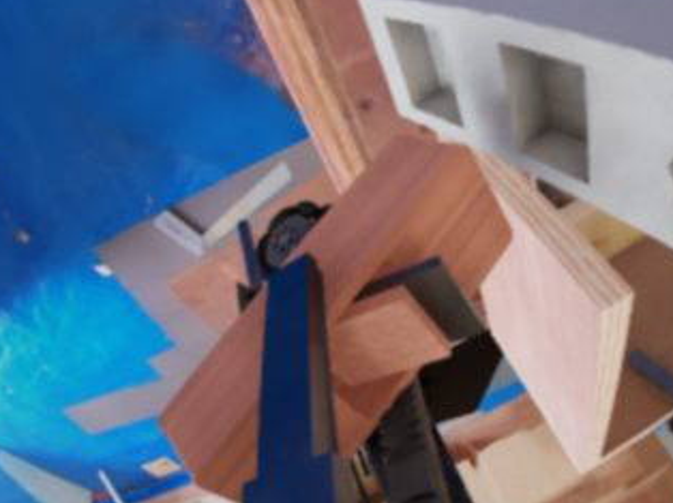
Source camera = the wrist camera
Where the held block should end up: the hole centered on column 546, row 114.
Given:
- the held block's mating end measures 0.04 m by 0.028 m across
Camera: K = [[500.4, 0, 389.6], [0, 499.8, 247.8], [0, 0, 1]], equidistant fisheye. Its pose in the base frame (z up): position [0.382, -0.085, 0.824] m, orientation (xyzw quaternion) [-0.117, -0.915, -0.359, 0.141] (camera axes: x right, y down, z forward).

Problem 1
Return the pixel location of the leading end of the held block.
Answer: (457, 184)

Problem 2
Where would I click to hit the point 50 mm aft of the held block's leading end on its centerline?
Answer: (354, 314)

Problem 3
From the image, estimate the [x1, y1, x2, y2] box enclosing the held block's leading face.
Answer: [396, 131, 515, 236]

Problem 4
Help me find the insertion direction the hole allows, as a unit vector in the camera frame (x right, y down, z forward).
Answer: [0.74, -0.62, 0.26]

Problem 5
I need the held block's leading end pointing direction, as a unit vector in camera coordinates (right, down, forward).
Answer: [0.60, -0.75, 0.27]

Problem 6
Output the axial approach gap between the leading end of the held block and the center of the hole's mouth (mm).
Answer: 25.8 mm

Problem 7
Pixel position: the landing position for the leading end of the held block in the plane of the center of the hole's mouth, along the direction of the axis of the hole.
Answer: (511, 139)

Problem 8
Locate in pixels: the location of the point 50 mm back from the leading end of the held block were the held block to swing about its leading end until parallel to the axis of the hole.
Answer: (329, 290)

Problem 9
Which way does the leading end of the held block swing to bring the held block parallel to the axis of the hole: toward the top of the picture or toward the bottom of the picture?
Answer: Down

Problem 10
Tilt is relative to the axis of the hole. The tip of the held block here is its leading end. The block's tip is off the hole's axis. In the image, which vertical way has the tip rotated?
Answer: Up

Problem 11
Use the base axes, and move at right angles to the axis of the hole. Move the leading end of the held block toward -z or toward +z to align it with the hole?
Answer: +z

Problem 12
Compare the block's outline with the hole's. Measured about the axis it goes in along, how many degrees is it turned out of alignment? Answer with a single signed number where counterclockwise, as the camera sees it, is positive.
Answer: +10 degrees

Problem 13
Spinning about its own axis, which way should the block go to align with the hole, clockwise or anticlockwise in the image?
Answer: It should go clockwise.

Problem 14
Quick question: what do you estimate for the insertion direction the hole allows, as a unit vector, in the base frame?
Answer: [-0.93, -0.18, -0.32]

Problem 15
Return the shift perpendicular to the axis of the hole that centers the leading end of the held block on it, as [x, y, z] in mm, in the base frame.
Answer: [-2.0, -16.5, 15.3]

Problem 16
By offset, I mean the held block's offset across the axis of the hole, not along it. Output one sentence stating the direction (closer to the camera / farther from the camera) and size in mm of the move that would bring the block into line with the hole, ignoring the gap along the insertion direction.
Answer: Move it 22.5 mm closer to the camera.

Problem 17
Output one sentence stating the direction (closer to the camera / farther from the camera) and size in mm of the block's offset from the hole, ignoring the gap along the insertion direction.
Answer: The block is 22.5 mm farther from the camera.
